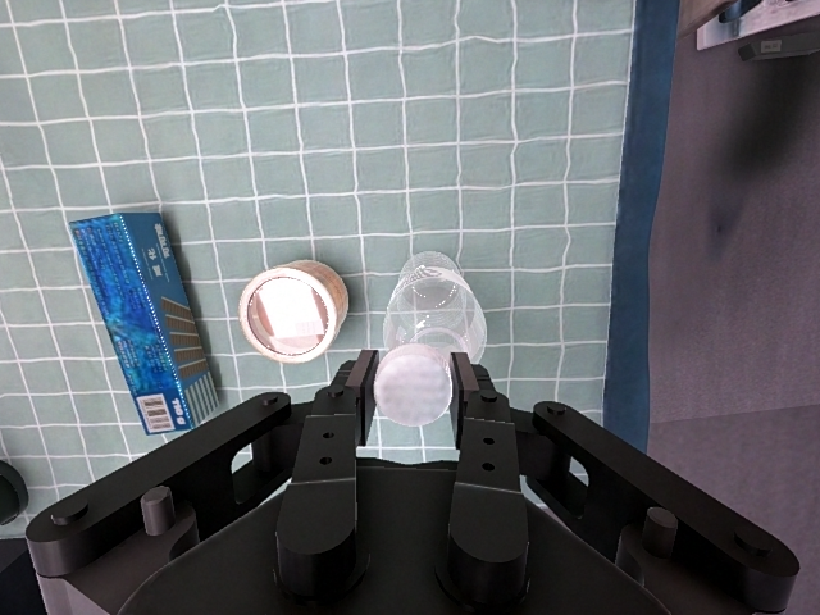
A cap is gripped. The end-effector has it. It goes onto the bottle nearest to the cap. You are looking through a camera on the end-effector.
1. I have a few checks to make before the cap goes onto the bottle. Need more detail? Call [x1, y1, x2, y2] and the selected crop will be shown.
[320, 280, 520, 480]
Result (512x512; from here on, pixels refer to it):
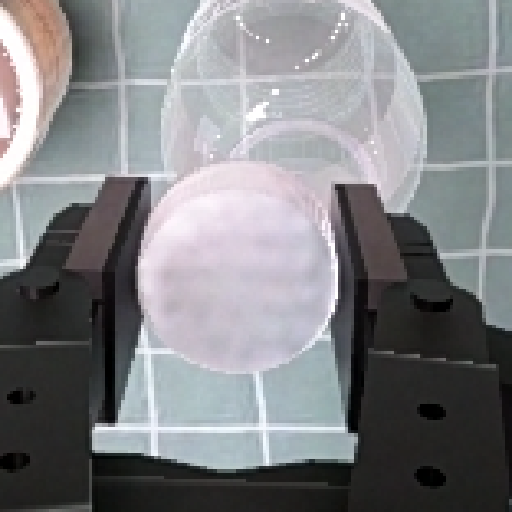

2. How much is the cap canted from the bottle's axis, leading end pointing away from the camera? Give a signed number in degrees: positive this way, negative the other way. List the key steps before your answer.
If it were straight, the cap would be seen about 25° from end-on
It's seen about 25° from end-on
Its rear end leans 25 - 25 = 0°
Final answer: 0

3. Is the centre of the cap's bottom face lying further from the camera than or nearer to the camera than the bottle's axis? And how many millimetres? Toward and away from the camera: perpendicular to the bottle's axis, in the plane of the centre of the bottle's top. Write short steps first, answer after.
Leading end at [238, 246], bottle at [300, 226]
Gap along the axis ≈ 14.3 mm
Pushed straight on, it lands at [240, 211]
Its miss has a component of 16.0 px nearer to the camera
Scale that way ≈ 5.32 px/mm
Offset = 16.0 / 5.32 = 3.0 mm
Final answer: Nearer, 3.0 mm

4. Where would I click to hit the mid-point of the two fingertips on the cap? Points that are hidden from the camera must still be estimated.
[239, 251]

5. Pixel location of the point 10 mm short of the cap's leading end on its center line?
[237, 275]

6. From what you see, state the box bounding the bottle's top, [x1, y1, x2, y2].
[226, 156, 376, 294]

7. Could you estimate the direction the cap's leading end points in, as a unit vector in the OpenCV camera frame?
[0.02, -0.26, 0.97]

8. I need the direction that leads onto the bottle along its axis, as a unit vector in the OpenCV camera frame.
[0.03, -0.26, 0.97]

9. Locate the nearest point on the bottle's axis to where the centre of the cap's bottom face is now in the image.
[304, 262]
